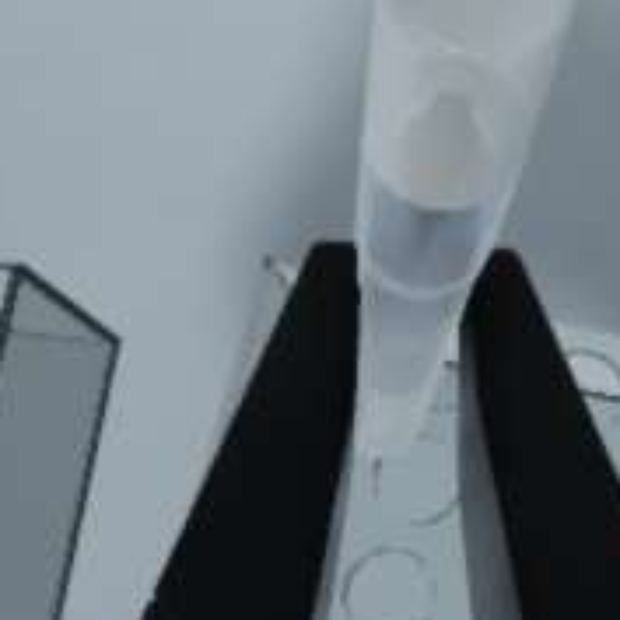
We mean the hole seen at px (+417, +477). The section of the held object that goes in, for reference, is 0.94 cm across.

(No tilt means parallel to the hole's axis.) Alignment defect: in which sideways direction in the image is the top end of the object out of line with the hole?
Right
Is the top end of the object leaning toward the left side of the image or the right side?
Right side
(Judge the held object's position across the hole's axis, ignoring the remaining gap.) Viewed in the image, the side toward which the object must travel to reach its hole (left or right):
Right
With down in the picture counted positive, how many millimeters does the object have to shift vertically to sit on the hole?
5.2 mm
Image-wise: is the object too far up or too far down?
Too far up
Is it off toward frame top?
Yes
